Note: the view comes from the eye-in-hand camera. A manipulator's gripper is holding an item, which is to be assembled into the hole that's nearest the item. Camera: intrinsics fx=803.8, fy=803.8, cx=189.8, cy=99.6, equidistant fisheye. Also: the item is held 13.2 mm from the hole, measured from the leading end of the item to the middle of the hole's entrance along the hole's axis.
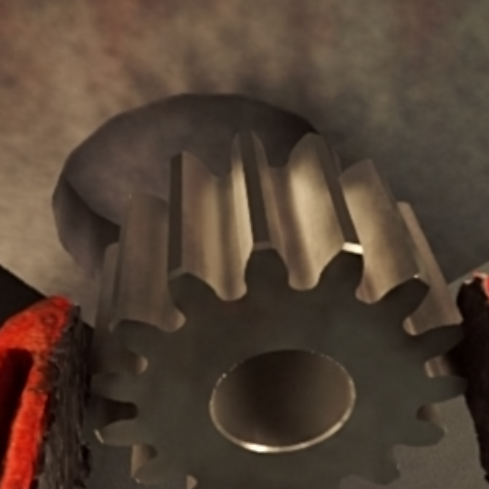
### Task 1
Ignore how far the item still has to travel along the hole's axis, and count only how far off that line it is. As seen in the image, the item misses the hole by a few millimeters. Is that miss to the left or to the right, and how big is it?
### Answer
To the right, 8 mm
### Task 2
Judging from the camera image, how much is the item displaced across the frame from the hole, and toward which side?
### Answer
8 mm toward the right
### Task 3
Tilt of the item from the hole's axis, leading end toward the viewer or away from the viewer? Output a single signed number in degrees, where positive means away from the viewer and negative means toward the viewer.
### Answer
14
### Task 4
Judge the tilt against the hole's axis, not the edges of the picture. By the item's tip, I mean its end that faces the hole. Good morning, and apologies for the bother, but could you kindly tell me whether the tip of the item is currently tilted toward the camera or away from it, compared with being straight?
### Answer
Away
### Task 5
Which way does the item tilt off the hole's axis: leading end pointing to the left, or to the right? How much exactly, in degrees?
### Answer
Right, 2°
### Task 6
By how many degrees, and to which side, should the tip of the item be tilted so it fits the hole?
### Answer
2° to the left
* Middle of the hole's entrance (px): [200, 212]
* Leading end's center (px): [264, 270]
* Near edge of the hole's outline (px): [178, 94]
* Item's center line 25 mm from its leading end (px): [282, 401]
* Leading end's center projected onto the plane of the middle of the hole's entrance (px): [251, 203]
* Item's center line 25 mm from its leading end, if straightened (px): [293, 430]
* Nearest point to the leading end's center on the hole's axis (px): [208, 280]
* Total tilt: 14°
